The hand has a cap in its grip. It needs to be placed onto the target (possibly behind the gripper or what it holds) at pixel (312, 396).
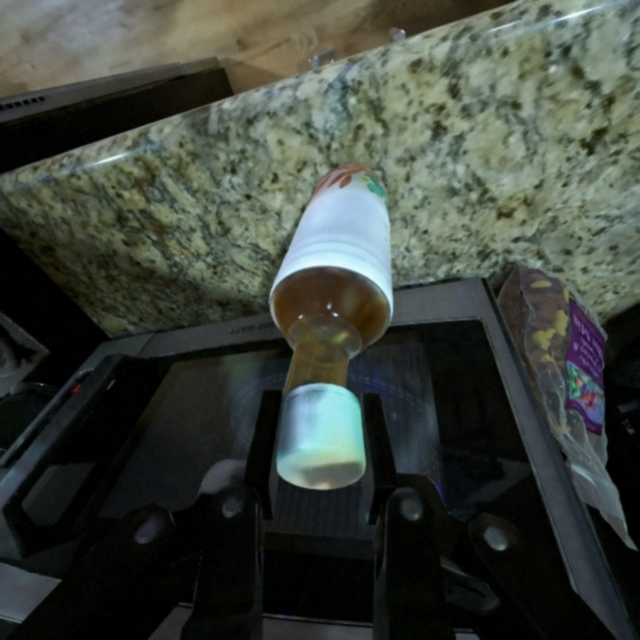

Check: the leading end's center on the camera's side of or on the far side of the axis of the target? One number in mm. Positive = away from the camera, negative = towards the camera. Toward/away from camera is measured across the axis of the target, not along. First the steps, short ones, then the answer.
Leading end at [321, 408], target at [312, 396]
Gap along the axis ≈ 4.9 mm
Pushed straight on, it lands at [323, 397]
Its miss has a component of 1.4 px towards the camera
Scale that way ≈ 1.38 px/mm
Offset = 1.4 / 1.38 = 1.0 mm
Answer: -1.0
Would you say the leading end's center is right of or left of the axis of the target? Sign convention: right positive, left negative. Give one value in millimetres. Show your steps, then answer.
Leading end at [321, 408], target at [312, 396]
Gap along the axis ≈ 4.9 mm
Pushed straight on, it lands at [323, 397]
Its miss has a component of 10.2 px right
Scale that way ≈ 2.5 px/mm
Offset = 10.2 / 2.5 = 4.1 mm
Answer: +4.1
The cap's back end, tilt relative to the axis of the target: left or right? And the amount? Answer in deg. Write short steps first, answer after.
Leading end at [321, 408]
20 mm back along its center line: [320, 458]
If it were straight, that would be at [313, 459]
The difference has a component of 6.7 px right
At about 2.95 px/mm, that's 6.7 / 2.95 = 2.3 mm
Its back end leans asin(2.3 / 20) = 7° that way, so its leading end points left
Answer: 7° right
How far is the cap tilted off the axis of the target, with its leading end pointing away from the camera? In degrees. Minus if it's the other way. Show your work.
If it were straight, the cap would be seen about 59° from end-on
It's seen about 55° from end-on
Its back end leans 59 - 55 = 4° towards the camera, so its leading end points away from the camera
Answer: +4
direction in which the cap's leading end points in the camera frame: [0.02, -0.64, 0.77]
